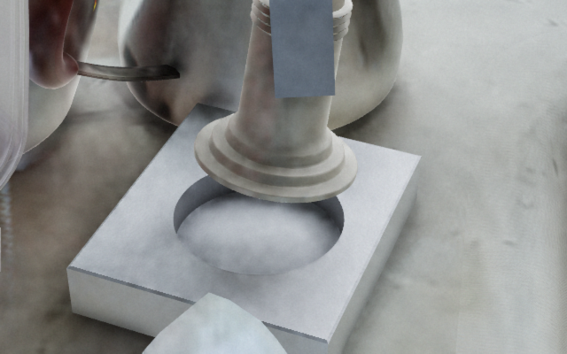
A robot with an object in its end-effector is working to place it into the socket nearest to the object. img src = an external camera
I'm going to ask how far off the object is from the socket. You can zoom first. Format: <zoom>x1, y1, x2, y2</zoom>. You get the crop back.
<zoom>130, 24, 460, 354</zoom>
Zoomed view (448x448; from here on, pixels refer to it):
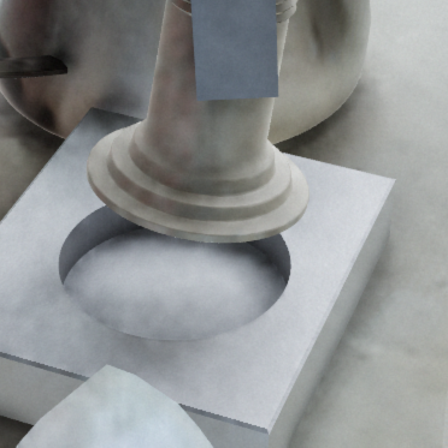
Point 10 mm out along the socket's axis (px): (174, 228)
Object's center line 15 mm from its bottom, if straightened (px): (198, 128)
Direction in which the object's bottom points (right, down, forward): [-0.15, 0.85, 0.51]
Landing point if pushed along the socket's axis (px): (196, 261)
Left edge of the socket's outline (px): (58, 260)
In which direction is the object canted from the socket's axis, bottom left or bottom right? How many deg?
8° left
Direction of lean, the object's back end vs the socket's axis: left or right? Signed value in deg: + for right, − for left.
8
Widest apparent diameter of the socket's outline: 232 px
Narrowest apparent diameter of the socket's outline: 149 px
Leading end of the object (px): (197, 182)
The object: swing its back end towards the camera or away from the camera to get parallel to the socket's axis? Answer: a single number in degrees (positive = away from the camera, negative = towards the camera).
-7
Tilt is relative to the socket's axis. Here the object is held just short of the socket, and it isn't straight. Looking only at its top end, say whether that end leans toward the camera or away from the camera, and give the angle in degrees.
Away from the camera, 7°
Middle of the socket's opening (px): (174, 261)
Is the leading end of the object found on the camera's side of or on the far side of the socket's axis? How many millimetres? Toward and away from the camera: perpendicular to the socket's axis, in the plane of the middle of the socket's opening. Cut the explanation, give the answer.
0 mm
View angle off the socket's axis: 50°
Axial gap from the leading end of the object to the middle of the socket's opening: 24 mm
